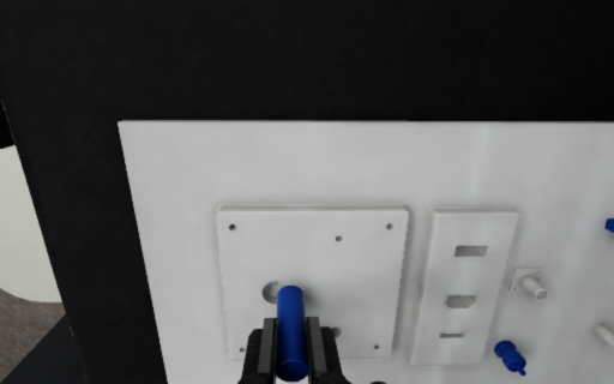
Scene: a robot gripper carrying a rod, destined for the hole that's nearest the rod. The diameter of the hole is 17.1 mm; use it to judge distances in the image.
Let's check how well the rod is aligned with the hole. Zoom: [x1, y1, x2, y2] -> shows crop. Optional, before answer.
[250, 240, 380, 370]
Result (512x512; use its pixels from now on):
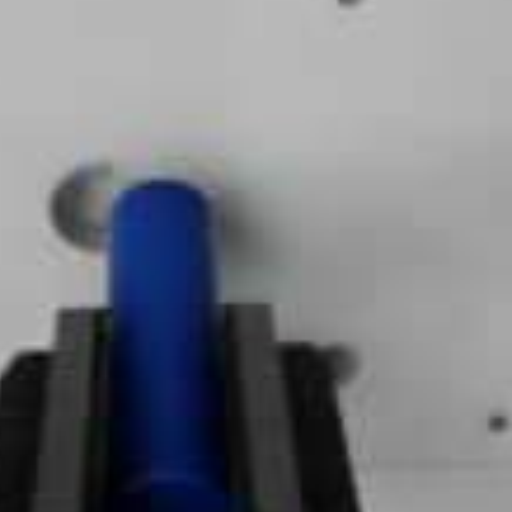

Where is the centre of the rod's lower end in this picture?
[161, 217]

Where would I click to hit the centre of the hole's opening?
[104, 210]

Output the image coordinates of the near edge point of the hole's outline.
[106, 163]

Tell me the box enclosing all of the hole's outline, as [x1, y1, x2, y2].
[50, 163, 159, 254]

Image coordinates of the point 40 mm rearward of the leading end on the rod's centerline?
[167, 452]

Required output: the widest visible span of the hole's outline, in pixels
109 px

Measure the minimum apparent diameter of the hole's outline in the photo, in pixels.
90 px

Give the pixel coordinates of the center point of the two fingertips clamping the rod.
[165, 398]

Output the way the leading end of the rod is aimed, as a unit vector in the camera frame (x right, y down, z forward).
[-0.06, -0.45, 0.89]

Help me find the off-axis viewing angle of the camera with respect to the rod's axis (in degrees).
44°

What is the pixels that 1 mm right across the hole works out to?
6.3

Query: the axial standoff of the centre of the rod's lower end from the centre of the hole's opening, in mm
5.6 mm

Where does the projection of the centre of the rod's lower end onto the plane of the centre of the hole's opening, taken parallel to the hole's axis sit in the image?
[161, 194]

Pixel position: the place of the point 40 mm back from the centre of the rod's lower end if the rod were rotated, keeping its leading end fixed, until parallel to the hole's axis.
[156, 426]

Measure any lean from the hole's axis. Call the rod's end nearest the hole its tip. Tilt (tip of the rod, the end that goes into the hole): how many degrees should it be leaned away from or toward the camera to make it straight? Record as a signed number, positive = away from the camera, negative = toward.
6°

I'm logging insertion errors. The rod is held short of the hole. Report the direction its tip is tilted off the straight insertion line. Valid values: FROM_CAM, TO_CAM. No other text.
TO_CAM

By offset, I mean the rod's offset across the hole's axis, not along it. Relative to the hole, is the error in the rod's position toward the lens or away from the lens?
Toward the lens

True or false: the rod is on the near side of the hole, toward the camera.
True

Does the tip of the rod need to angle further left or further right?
Further right
